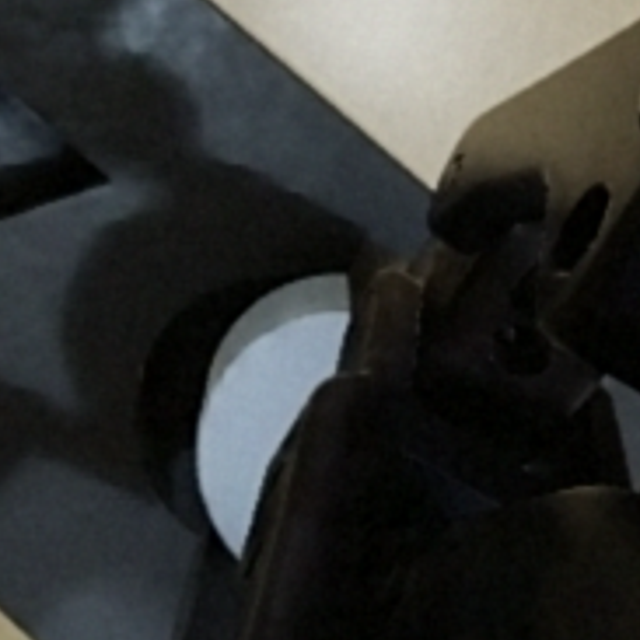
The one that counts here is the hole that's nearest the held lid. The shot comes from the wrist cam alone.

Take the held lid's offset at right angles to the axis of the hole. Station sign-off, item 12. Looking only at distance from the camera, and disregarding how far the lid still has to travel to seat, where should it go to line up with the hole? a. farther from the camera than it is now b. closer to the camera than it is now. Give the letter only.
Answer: a
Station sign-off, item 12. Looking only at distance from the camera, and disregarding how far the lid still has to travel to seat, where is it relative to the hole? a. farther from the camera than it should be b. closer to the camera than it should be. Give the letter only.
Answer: b
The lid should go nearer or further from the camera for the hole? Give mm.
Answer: Further, 3.4 mm.
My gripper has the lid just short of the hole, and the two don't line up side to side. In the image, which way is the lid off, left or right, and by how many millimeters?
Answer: Right, 11.1 mm
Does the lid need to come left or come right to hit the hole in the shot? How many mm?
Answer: Left, 11.1 mm
